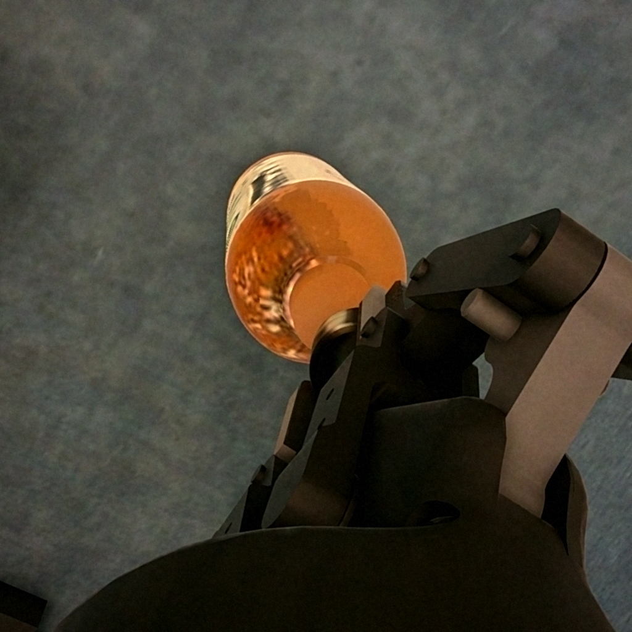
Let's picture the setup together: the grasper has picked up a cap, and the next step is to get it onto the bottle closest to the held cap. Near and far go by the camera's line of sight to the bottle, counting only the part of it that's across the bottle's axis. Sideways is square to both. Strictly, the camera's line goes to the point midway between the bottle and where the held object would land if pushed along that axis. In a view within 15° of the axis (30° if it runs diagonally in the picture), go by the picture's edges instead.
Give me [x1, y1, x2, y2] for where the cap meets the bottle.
[300, 220, 520, 440]
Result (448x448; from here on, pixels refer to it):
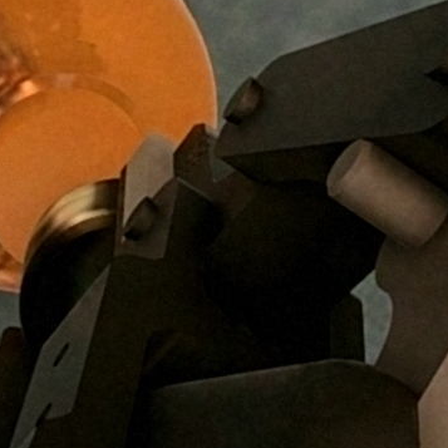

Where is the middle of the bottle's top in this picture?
(73, 195)

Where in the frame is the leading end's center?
(125, 272)

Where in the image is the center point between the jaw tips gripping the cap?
(124, 302)

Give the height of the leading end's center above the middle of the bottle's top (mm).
2.4

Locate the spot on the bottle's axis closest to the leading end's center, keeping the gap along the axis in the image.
(75, 200)

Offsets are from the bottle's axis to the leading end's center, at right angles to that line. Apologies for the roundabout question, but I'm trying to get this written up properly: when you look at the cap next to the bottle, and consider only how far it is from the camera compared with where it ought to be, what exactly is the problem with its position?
It's too far from the camera

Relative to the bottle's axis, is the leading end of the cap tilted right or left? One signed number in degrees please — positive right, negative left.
8

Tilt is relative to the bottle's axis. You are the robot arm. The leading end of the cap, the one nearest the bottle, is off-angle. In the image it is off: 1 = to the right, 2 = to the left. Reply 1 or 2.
1
